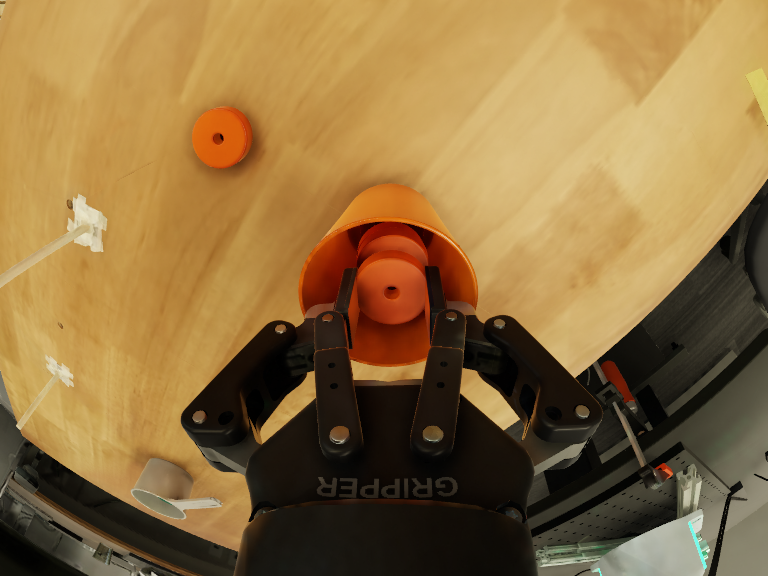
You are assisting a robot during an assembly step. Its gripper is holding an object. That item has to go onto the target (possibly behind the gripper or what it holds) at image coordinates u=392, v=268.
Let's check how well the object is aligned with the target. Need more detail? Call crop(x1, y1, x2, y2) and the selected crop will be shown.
crop(300, 210, 450, 360)
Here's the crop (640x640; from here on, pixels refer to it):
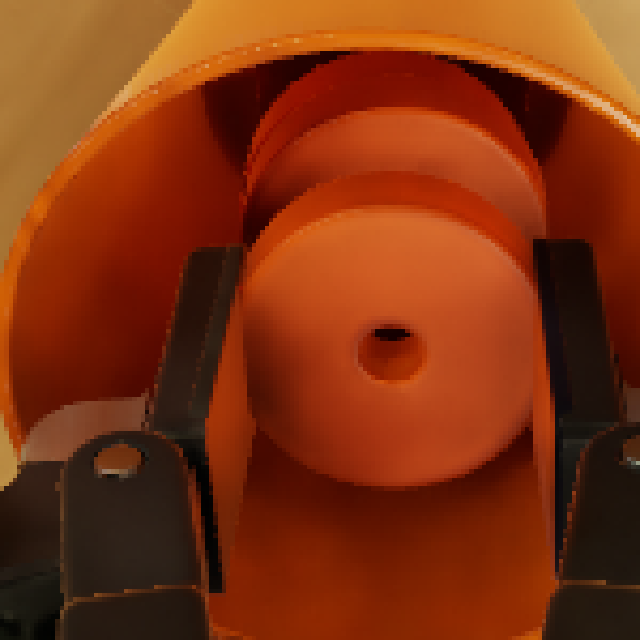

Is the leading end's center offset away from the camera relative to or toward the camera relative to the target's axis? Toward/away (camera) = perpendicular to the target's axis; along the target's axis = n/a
away

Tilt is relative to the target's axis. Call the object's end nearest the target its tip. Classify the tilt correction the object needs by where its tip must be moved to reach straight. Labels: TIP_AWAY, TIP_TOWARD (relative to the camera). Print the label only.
TIP_TOWARD

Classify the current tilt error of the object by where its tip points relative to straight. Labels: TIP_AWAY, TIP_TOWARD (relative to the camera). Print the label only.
TIP_AWAY
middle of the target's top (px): (395, 249)
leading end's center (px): (392, 313)
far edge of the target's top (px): (393, 380)
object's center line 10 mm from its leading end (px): (391, 355)
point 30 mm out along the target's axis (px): (393, 397)
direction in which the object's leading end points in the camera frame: [0.03, -0.48, 0.88]
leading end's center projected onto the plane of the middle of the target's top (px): (392, 298)
